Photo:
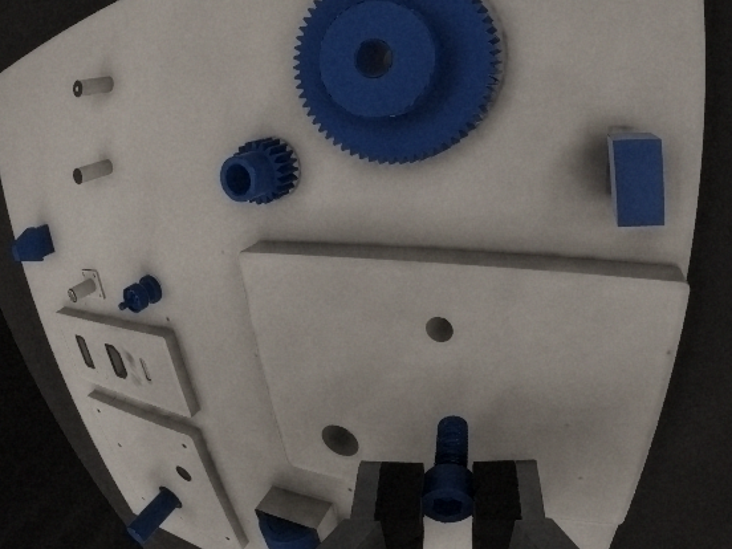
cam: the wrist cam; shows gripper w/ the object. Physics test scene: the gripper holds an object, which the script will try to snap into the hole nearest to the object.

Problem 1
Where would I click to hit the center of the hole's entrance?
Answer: (439, 329)
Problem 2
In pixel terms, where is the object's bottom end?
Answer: (452, 425)
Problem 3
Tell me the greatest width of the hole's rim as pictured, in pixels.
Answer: 28 px
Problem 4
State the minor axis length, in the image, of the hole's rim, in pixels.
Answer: 23 px
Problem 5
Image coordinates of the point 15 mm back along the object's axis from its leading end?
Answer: (450, 464)
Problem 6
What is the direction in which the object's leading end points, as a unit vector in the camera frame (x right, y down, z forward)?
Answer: [0.12, -0.42, 0.90]
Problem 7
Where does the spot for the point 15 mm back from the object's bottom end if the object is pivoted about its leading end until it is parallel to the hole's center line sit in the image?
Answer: (437, 463)
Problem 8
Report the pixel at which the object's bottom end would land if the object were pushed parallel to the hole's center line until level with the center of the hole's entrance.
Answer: (475, 366)
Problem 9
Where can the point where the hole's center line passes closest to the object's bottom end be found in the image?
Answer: (408, 383)
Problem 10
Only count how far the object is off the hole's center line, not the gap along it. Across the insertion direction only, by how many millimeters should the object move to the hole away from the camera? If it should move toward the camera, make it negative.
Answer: -7 mm
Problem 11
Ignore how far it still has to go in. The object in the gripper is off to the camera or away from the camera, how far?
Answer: Away from the camera, 7 mm.
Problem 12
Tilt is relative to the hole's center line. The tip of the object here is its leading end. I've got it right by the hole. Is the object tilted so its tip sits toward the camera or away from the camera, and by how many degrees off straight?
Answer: Tip away from the camera, 4°
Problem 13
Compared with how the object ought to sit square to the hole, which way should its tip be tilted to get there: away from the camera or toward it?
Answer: Toward it
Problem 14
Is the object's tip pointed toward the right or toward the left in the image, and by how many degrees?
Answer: Toward the left, 11°
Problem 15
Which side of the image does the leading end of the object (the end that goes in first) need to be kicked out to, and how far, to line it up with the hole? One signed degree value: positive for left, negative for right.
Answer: -11°
